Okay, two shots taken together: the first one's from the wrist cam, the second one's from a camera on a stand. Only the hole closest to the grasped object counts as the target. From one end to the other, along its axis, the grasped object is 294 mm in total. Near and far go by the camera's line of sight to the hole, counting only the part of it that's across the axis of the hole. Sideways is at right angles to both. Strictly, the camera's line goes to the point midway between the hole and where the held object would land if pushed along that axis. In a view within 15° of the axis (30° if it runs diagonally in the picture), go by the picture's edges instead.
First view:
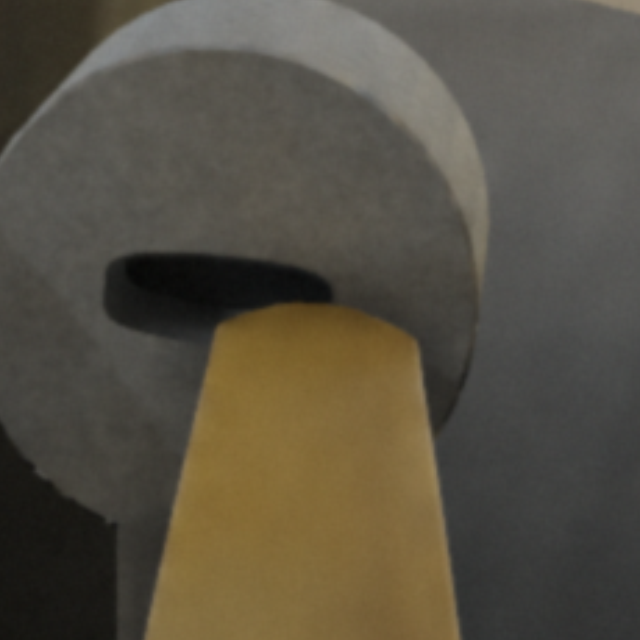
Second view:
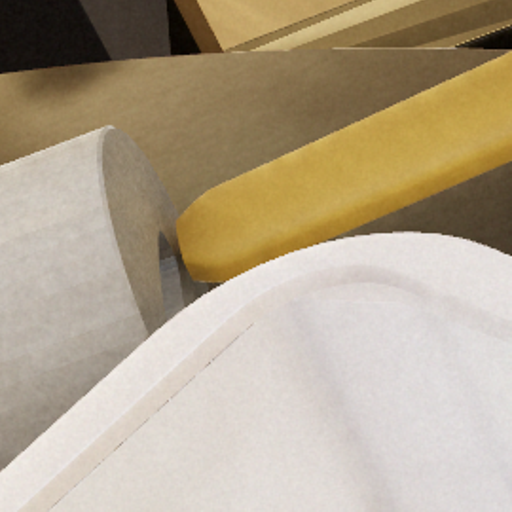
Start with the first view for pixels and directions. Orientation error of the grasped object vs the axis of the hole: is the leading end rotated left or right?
left
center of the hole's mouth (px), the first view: x=217, y=301
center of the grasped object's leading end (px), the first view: x=316, y=332
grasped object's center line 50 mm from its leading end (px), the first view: x=304, y=512
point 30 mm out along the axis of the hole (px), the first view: x=175, y=392
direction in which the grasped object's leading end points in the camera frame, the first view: [-0.05, -0.15, 0.99]
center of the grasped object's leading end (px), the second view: x=184, y=250
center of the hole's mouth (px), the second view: x=171, y=289
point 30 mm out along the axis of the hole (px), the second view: x=361, y=221
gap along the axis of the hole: 2 mm
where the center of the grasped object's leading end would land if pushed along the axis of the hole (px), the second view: x=173, y=255
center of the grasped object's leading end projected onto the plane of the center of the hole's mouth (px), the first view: x=318, y=327
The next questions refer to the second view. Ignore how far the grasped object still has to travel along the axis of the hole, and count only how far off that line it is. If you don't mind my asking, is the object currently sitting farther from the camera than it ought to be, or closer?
farther
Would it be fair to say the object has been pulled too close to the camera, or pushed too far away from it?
pushed
